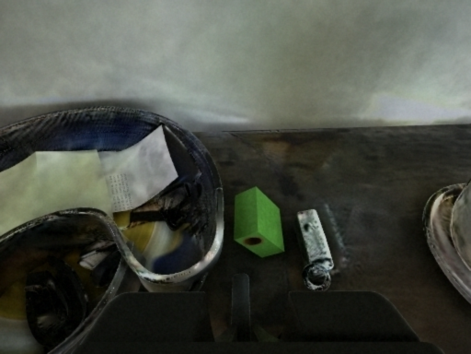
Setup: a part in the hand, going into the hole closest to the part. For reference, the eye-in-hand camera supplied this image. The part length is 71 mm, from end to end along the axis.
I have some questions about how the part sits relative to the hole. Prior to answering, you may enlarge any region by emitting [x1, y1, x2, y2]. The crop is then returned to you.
[170, 214, 310, 354]
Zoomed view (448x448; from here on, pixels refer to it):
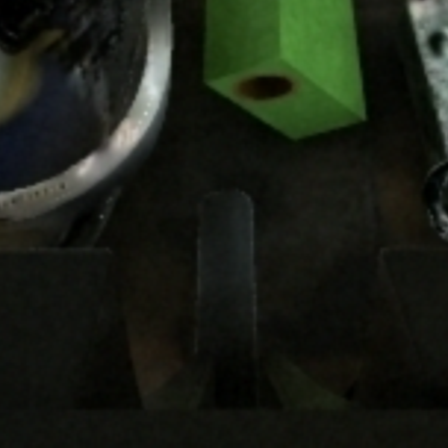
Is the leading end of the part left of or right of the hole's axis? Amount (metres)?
left, 0.0095 m
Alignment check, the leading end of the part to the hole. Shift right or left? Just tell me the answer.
right
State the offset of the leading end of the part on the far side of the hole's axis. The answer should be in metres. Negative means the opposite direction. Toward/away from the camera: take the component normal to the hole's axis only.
-0.0055
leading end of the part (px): [225, 195]
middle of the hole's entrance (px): [265, 87]
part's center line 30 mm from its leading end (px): [226, 358]
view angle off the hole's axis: 63 degrees
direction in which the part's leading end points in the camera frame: [0.01, -0.76, 0.64]
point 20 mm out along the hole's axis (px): [267, 168]
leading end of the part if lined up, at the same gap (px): [269, 204]
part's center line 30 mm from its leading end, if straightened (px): [224, 357]
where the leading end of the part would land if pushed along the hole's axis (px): [226, 77]
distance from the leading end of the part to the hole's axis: 0.0109 m
